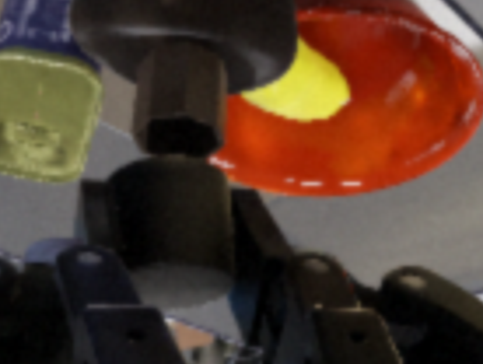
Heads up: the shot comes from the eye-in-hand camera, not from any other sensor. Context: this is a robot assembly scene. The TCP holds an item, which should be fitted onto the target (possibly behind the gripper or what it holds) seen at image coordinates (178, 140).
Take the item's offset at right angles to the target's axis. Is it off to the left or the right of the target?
left

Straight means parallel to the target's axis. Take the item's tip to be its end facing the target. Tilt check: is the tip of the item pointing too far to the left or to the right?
left

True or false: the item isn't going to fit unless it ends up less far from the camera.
False

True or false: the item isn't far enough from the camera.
True

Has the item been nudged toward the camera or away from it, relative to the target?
Toward it
